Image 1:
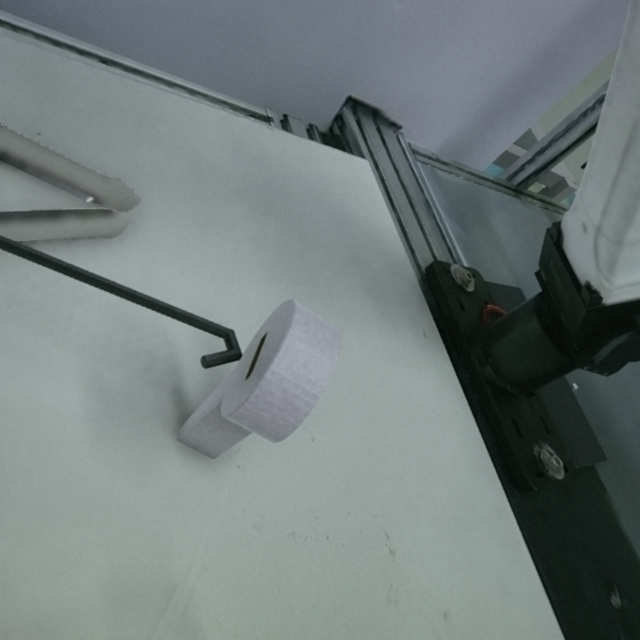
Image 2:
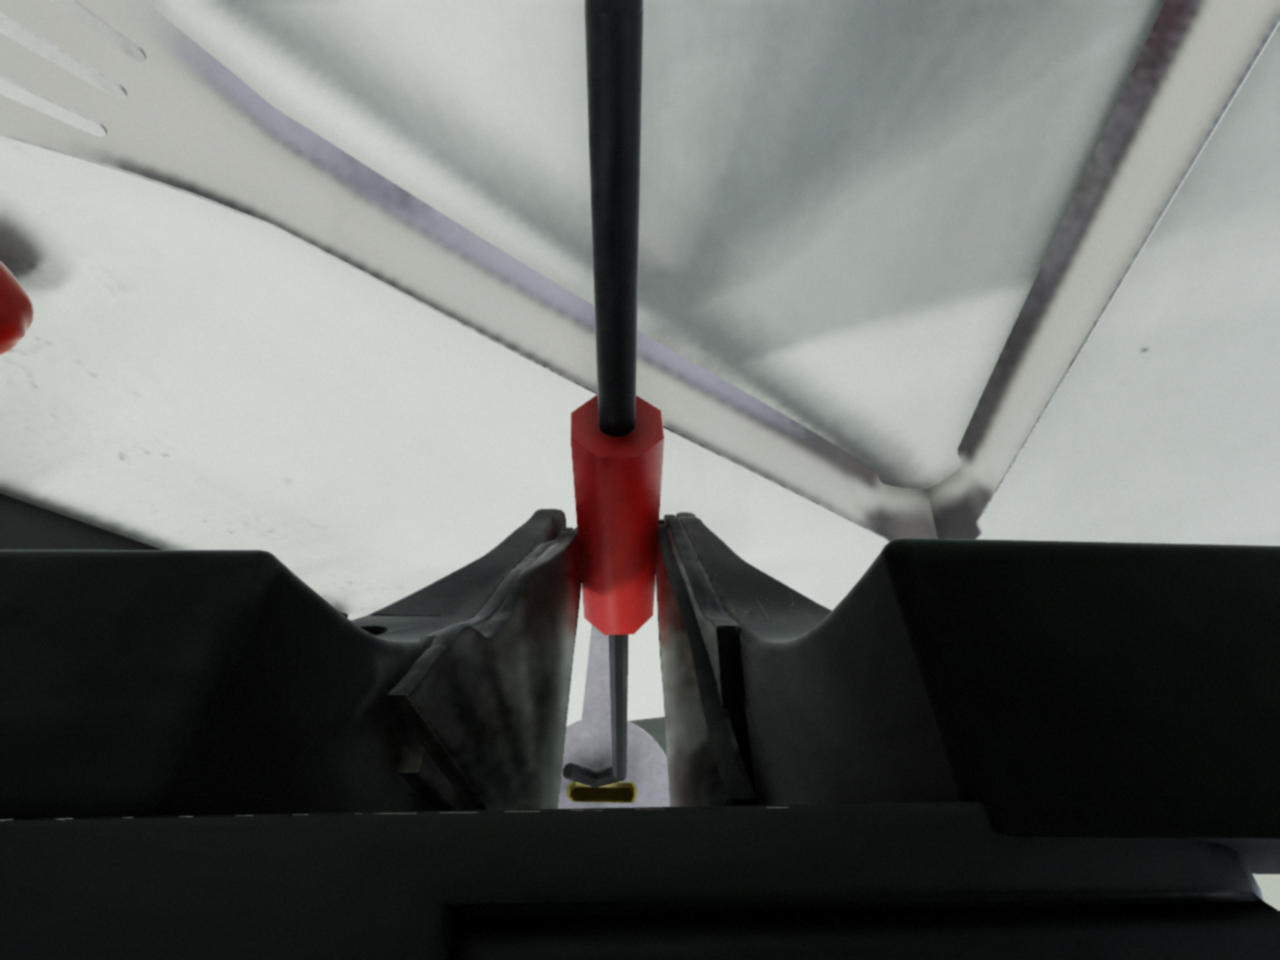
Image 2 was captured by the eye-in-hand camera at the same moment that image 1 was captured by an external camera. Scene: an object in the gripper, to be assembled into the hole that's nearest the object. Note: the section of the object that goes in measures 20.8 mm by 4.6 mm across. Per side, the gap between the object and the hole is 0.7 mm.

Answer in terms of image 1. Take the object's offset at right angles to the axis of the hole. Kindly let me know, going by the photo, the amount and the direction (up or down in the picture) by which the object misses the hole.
Down, 3.1 mm

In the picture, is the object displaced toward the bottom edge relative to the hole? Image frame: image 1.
Yes

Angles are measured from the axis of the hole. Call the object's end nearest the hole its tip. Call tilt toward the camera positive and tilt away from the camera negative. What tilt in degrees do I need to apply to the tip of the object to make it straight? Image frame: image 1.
-6°

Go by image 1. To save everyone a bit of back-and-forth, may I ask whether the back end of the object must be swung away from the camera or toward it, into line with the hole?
Toward

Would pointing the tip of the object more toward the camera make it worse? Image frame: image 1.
Yes

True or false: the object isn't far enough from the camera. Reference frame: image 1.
False

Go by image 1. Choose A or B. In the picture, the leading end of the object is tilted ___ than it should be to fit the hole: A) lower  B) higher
B

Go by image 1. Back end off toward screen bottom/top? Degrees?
Toward screen bottom, 8°

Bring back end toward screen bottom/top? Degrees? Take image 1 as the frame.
Toward screen top, 8°
